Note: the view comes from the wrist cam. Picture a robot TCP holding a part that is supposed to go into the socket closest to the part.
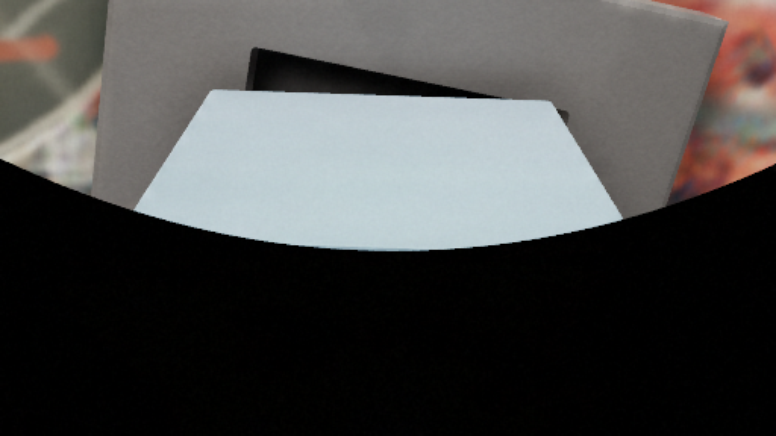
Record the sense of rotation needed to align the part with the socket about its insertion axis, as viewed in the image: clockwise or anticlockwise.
clockwise

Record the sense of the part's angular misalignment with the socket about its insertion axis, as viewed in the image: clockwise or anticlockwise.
anticlockwise

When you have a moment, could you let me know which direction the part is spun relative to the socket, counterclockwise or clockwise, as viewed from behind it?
Counterclockwise

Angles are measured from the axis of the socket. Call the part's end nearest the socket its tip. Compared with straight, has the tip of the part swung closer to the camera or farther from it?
closer

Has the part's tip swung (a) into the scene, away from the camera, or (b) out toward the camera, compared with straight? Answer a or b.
b

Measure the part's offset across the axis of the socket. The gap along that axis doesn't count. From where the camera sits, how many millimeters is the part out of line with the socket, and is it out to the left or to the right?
0.7 mm, to the left

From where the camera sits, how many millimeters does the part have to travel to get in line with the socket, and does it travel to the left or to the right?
0.7 mm, to the right

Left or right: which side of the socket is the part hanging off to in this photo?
left
